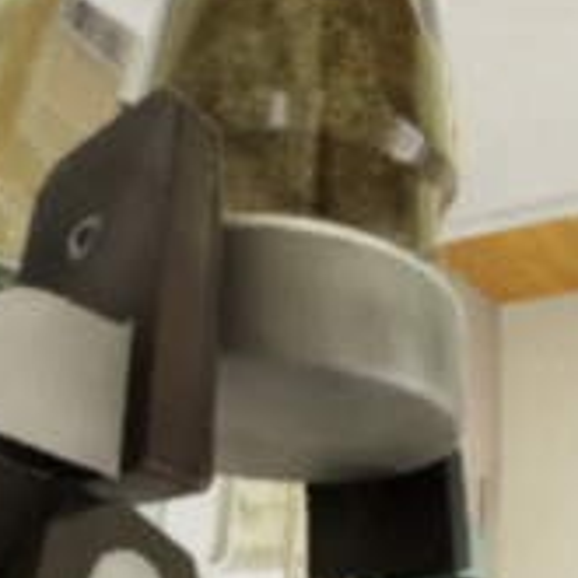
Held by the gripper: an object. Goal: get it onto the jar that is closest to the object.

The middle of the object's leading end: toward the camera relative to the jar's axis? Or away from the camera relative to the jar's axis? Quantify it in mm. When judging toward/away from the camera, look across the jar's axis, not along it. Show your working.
Leading end at (269, 327), jar at (280, 284)
Gap along the axis ≈ 5.6 mm
Pushed straight on, it lands at (273, 282)
Its miss has a component of 1.8 px toward the camera
Scale that way ≈ 2.86 px/mm
Offset = 1.8 / 2.86 = 0.6 mm
Answer: toward, 0.6 mm
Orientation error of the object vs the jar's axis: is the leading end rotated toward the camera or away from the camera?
away
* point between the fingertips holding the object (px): (272, 246)
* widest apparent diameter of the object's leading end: 385 px
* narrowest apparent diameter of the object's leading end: 181 px
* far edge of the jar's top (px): (275, 329)
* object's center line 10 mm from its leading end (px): (261, 407)
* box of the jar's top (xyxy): [121, 211, 443, 331]
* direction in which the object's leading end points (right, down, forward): [0.11, -0.86, 0.49]
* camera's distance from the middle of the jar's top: 7.8 cm
